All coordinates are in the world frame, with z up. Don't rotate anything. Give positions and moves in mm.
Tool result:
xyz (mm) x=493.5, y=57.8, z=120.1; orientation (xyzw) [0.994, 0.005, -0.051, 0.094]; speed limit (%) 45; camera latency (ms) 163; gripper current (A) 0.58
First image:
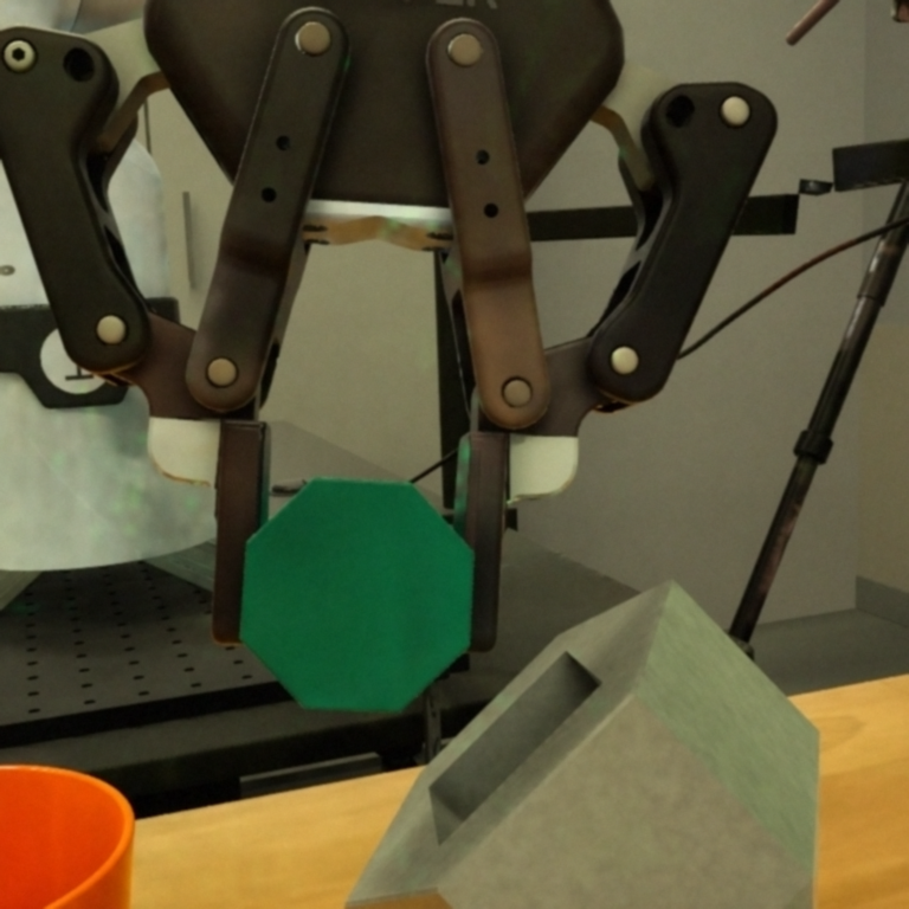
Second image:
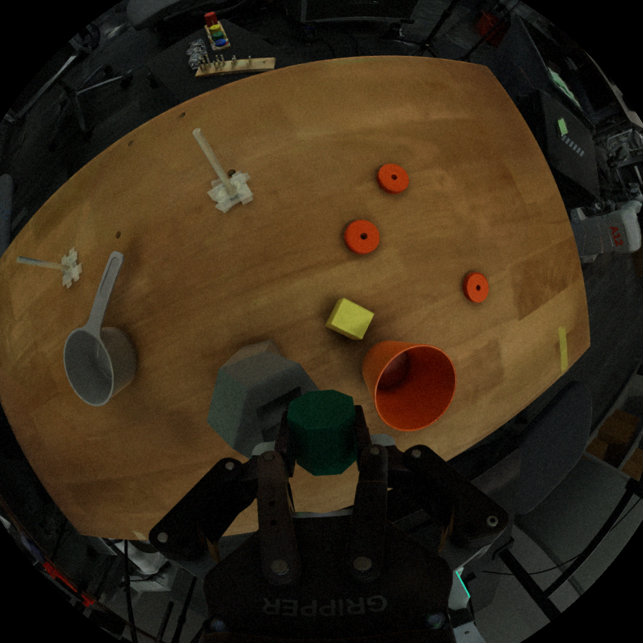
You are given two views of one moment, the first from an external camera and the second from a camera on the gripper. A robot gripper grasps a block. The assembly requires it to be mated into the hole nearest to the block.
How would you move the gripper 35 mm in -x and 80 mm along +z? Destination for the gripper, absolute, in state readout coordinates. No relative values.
x=458.5, y=57.8, z=200.1
